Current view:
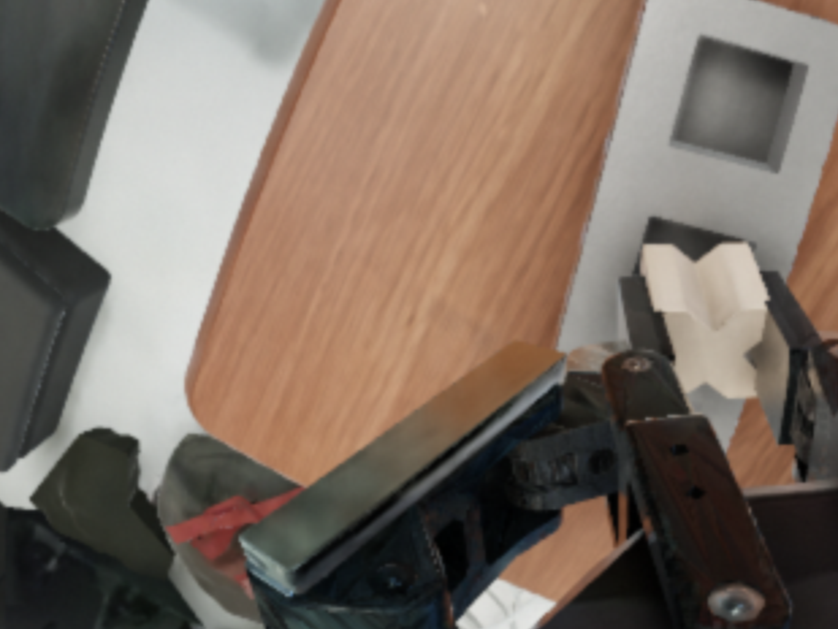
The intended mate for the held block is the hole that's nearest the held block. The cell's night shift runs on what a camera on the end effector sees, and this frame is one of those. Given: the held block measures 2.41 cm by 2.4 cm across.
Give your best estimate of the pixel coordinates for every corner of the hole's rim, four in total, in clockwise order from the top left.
(649, 215), (757, 243), (724, 344), (619, 319)

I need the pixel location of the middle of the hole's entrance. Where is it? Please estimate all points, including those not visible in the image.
(688, 282)

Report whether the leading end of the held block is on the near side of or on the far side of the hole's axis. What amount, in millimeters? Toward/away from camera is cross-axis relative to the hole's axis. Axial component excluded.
0.3 mm to the near side

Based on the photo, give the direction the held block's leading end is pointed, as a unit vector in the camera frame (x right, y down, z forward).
[-0.01, -0.50, 0.87]

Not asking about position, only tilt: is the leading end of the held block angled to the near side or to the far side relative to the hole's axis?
near side

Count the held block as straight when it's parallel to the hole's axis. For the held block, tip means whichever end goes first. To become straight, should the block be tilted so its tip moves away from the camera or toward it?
It should be tilted so its tip moves away from the camera.

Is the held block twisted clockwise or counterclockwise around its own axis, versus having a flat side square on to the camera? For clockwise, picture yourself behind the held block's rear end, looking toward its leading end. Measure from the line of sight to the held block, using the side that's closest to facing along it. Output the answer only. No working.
clockwise

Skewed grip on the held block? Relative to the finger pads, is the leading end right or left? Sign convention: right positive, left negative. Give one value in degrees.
0

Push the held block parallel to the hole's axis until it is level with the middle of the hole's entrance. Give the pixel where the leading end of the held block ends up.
(689, 280)

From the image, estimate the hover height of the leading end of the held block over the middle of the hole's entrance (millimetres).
5.4

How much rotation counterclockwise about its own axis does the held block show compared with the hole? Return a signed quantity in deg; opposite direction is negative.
14

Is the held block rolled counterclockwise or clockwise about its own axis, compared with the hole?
counterclockwise
